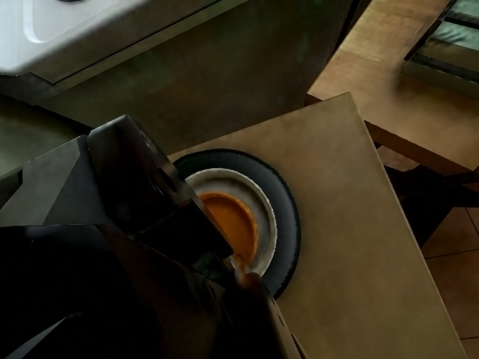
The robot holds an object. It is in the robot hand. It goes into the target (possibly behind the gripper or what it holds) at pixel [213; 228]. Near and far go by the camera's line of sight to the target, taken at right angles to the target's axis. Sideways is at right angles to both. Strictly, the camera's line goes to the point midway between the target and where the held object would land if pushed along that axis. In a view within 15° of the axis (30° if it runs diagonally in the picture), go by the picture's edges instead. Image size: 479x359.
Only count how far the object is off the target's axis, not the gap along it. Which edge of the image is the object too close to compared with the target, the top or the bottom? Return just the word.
bottom

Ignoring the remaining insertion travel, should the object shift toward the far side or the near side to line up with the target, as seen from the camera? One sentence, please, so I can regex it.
It should shift toward the far side.

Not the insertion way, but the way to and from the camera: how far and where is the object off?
4.3 mm too close to the camera
